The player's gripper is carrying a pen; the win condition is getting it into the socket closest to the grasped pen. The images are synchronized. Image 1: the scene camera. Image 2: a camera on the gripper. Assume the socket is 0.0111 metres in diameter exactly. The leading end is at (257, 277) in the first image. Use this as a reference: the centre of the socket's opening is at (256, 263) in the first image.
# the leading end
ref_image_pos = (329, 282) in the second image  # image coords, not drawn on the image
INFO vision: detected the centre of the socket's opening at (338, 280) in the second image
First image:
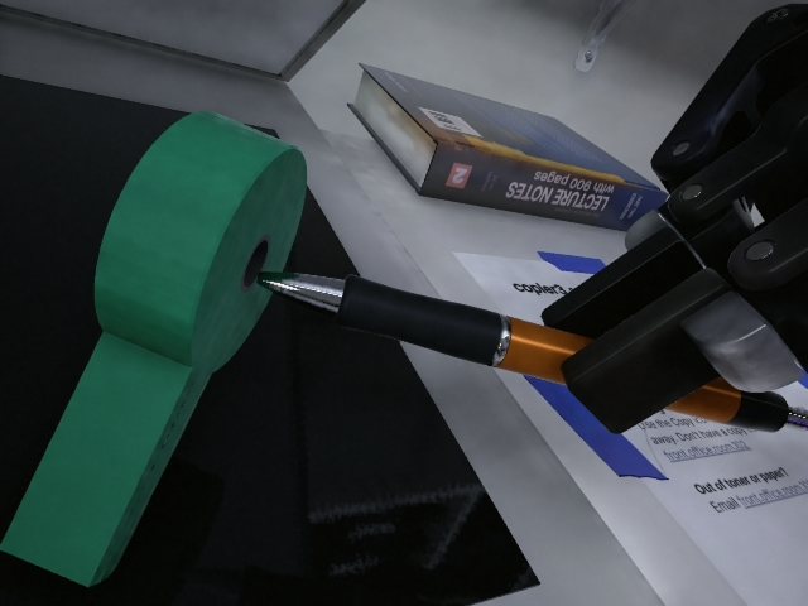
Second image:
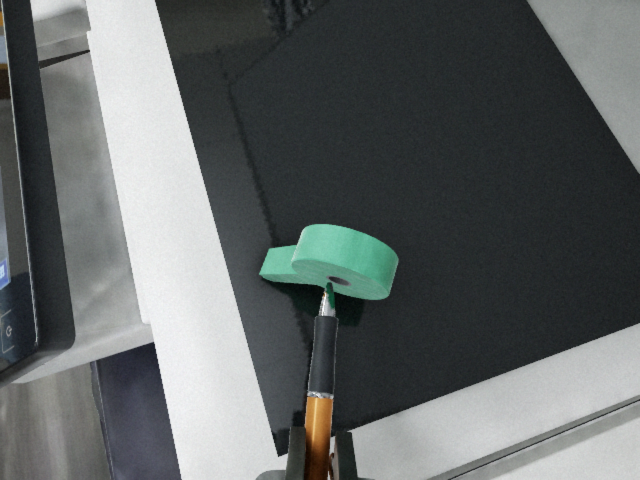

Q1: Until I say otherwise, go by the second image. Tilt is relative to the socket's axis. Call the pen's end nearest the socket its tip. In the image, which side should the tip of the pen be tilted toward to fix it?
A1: Right
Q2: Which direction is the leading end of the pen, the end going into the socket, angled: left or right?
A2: left
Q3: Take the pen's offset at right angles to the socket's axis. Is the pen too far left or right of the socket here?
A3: left
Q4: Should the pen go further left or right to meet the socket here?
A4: right
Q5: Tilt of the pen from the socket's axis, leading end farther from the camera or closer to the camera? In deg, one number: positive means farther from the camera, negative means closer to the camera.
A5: 1
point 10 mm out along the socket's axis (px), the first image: (298, 281)
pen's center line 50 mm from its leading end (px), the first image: (477, 335)
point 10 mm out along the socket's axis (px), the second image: (332, 299)
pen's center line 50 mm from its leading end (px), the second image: (321, 385)
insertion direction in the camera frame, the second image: [0.31, -0.89, 0.33]
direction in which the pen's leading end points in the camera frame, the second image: [0.09, -0.93, 0.36]
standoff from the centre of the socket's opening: 2.4 mm
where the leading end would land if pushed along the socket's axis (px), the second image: (331, 278)
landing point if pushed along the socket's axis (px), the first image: (247, 273)
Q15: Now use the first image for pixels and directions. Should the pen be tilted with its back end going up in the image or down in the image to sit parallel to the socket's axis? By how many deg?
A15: down, 8 deg
